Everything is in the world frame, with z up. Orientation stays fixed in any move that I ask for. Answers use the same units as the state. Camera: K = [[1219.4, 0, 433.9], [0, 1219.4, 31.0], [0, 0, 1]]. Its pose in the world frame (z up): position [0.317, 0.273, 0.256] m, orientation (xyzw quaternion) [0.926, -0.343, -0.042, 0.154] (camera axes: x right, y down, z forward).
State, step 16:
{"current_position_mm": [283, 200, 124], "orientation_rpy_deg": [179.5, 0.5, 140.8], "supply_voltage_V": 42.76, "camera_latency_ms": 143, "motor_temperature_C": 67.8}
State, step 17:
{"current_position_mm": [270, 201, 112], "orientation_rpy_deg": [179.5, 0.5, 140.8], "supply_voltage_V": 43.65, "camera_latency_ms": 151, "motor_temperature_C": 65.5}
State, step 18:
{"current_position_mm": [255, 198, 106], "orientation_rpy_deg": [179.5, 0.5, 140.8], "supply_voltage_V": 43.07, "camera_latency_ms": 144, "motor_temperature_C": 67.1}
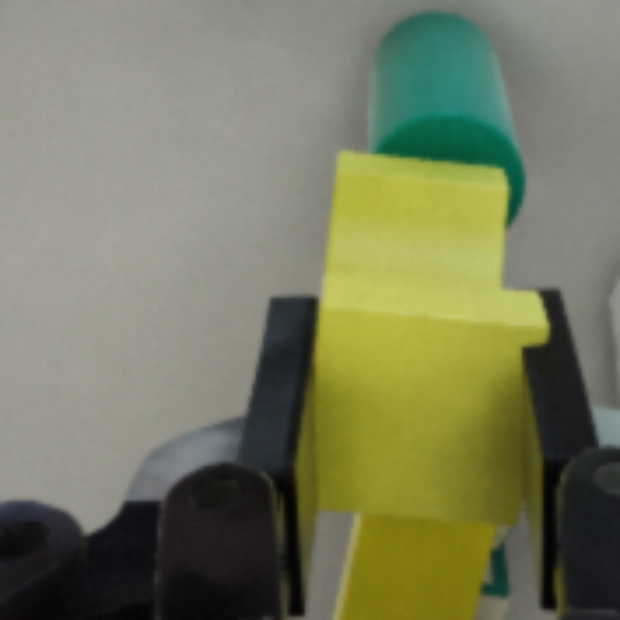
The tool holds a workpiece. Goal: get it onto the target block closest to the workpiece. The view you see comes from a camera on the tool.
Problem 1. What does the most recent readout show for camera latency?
144 ms
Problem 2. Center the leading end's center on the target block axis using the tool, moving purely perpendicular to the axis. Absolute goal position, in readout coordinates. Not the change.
[265, 200, 106]
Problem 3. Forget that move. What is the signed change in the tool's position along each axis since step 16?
[-28, -2, -18]
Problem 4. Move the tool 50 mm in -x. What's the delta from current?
[-50, 0, 0]
